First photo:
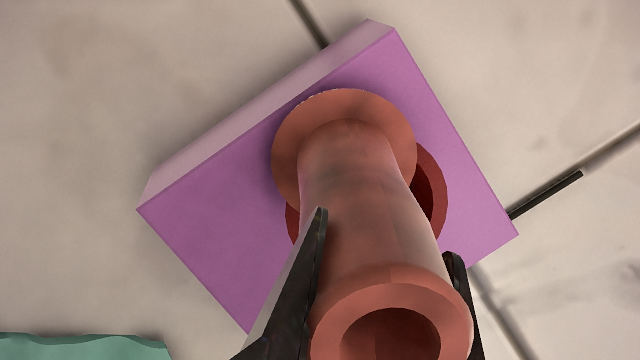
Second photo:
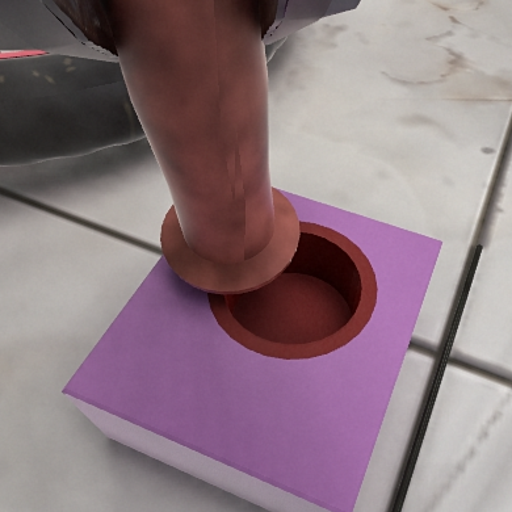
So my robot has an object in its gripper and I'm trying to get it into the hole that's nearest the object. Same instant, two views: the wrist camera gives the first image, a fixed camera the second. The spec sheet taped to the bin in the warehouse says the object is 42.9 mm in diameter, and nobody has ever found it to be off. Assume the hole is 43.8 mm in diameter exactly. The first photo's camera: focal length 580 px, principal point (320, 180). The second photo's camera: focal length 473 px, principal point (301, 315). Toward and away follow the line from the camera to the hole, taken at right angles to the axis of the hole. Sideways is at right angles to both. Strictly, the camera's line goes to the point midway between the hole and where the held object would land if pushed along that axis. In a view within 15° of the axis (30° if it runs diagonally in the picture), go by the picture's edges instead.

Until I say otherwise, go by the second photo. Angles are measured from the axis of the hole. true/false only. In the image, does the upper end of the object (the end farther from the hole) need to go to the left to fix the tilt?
false

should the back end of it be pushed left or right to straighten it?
right

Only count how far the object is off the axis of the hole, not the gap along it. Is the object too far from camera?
Yes

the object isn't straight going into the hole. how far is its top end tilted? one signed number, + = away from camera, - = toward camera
-6°

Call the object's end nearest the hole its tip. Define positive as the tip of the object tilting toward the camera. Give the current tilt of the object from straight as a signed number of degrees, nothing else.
-6
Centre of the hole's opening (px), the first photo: (367, 209)
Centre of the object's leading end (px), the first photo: (343, 156)
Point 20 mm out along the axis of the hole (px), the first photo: (381, 235)
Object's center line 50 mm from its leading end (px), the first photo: (363, 240)
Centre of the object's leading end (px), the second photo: (231, 236)
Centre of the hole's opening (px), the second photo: (292, 283)
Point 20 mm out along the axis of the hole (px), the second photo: (293, 242)
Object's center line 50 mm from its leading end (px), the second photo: (203, 103)
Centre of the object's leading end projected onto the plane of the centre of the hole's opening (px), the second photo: (234, 252)
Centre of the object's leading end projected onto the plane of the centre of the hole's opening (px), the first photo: (339, 149)
